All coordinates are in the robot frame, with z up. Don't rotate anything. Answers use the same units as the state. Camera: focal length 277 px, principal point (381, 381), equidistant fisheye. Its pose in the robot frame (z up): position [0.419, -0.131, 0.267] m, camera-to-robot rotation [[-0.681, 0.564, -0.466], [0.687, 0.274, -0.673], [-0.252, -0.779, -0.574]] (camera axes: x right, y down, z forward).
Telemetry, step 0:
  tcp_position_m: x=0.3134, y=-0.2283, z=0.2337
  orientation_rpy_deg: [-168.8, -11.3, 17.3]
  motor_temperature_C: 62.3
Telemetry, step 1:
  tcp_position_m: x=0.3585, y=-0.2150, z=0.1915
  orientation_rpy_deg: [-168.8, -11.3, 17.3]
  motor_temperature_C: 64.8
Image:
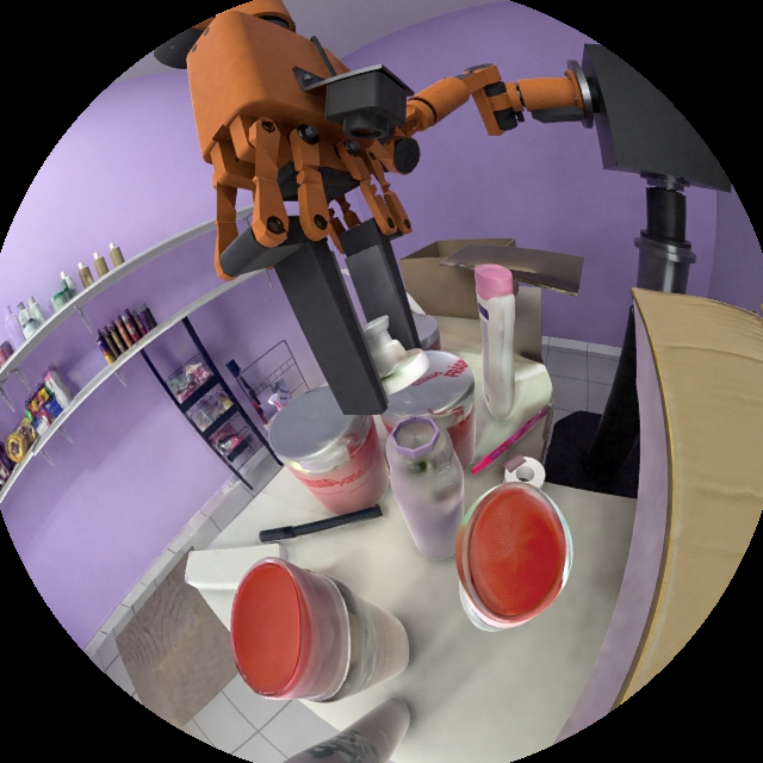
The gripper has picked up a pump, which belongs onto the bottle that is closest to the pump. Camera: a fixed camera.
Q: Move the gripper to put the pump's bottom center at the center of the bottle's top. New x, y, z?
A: x=0.3583, y=-0.2149, z=0.1560
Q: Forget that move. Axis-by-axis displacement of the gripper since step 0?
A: x=0.0451, y=0.0133, z=-0.0422
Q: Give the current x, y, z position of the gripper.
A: x=0.3585, y=-0.2150, z=0.1915
